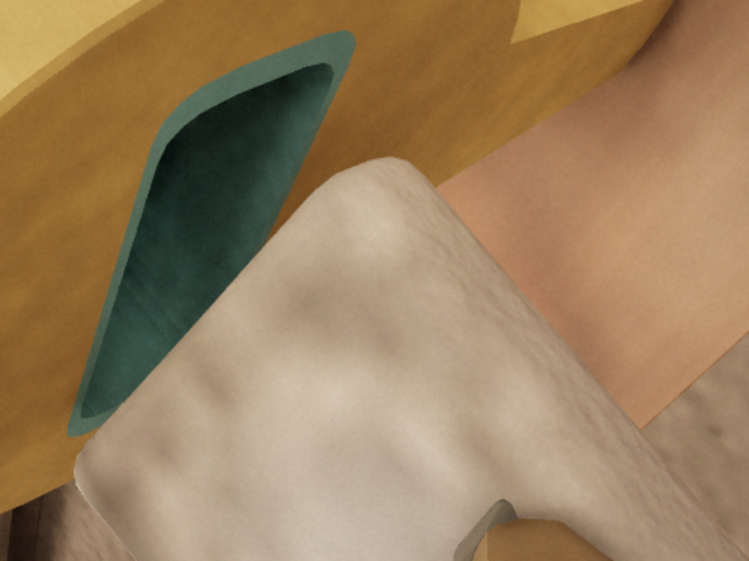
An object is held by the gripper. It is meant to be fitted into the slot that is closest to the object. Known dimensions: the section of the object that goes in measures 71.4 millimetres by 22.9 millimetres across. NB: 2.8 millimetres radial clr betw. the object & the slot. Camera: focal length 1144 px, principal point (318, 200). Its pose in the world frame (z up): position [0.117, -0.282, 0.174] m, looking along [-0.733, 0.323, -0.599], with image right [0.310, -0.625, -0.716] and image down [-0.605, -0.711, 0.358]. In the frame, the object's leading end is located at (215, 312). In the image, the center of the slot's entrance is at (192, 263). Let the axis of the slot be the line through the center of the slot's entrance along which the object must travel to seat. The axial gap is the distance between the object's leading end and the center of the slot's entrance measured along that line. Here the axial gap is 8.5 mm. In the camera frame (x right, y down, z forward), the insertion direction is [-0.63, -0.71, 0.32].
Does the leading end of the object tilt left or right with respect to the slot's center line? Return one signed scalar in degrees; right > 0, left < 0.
-0.1

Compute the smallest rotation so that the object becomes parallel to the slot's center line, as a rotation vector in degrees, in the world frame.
[-4, 0, 6]

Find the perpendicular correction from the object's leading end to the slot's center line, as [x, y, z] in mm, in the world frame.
[-0.9, 0.0, -2.6]

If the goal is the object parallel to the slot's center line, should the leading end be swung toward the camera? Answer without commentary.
No

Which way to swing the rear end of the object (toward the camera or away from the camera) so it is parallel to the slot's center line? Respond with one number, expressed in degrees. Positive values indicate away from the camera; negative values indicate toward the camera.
-7.2

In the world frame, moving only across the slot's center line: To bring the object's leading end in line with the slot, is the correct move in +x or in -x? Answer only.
-x

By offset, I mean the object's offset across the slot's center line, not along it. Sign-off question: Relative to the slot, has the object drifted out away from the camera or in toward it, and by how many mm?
In toward the camera, 2.1 mm

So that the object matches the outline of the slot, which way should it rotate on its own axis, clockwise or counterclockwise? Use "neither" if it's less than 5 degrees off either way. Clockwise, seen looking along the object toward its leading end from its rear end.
Counterclockwise

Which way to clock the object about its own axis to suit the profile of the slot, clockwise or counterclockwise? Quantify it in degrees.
Counterclockwise, 18.6 degrees

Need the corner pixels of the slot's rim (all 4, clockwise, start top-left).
(172, 120), (349, 49), (206, 355), (69, 432)

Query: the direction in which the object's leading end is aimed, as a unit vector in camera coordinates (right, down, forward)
[-0.64, -0.75, 0.20]

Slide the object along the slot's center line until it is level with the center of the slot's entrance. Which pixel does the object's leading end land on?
(179, 267)
